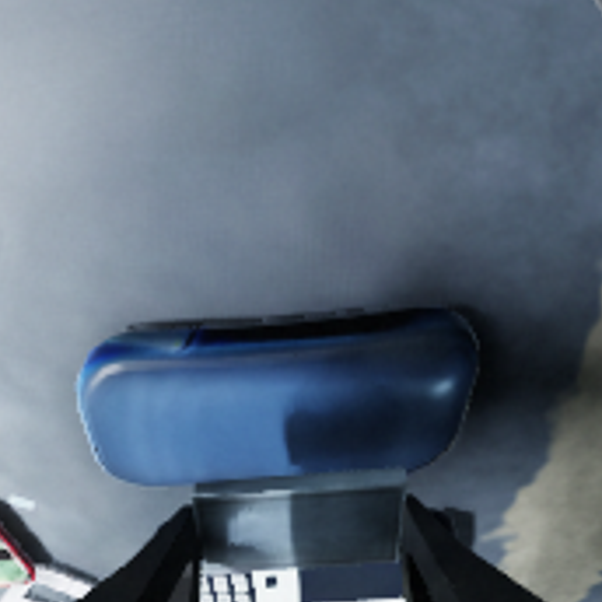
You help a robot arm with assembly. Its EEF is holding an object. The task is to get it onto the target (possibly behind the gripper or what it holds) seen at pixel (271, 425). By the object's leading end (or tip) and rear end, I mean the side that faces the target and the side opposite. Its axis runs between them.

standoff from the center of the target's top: 32 mm
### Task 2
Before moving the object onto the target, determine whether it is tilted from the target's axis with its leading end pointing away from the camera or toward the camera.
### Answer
away
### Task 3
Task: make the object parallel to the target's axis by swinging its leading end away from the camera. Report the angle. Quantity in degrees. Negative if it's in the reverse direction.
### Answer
-6
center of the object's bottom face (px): (297, 516)
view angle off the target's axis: 45°
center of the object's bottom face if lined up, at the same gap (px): (268, 515)
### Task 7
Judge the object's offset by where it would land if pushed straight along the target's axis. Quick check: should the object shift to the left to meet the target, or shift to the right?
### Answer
It should shift to the left.
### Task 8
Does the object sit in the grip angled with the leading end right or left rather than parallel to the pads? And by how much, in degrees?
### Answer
Hard to tell from this view: probably between 24° left and 14° right. I'd look again from closer, or from another side.
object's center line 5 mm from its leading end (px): (297, 531)
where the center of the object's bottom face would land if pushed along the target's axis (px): (297, 427)
